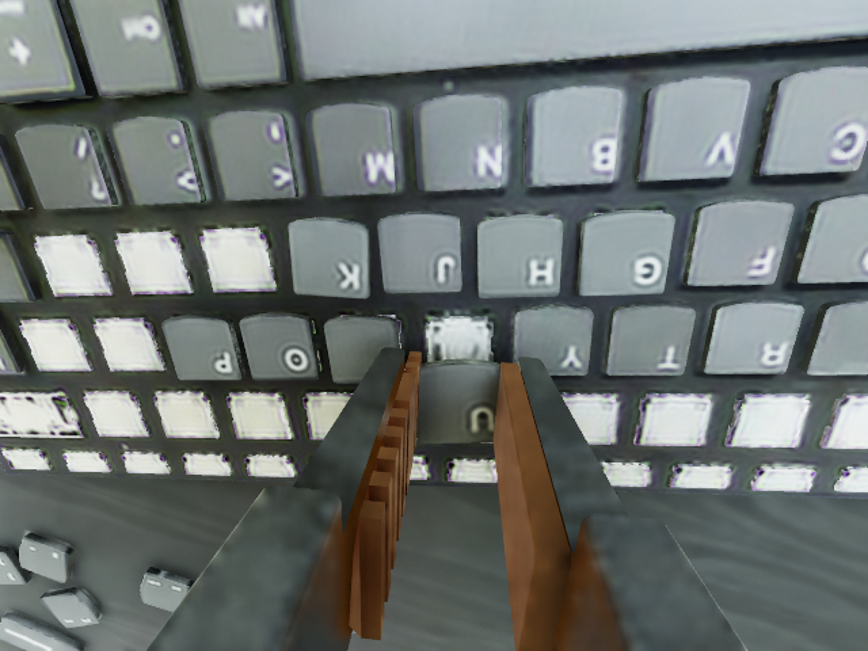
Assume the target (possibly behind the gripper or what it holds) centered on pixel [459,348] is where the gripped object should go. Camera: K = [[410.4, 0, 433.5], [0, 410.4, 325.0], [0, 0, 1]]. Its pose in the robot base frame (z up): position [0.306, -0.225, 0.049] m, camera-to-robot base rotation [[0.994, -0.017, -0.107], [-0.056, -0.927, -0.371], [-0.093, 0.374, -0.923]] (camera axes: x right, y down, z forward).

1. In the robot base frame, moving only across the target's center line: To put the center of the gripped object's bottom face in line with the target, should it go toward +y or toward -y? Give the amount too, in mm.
2.9 mm +y
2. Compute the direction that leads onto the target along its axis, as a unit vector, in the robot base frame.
[0.00, 0.00, -1.00]
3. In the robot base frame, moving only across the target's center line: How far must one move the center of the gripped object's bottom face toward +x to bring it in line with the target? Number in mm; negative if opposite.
-0.1
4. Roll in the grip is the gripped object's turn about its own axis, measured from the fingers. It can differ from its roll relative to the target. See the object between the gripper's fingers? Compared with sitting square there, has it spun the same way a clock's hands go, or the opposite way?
It has spun the opposite way to a clock's hands, by 7°.
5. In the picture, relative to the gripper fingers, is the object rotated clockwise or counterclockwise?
It's rotated counterclockwise.
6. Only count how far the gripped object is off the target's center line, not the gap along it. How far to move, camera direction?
2.9 mm toward the camera.
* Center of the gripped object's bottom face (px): (457, 399)
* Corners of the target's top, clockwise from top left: (424, 319), (493, 317), (493, 376), (428, 376)
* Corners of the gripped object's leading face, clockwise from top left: (411, 360), (500, 357), (502, 436), (418, 438)
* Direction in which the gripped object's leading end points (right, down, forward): [0.07, -0.28, 0.96]
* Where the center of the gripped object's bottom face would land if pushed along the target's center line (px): (460, 360)
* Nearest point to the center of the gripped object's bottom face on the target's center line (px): (456, 385)
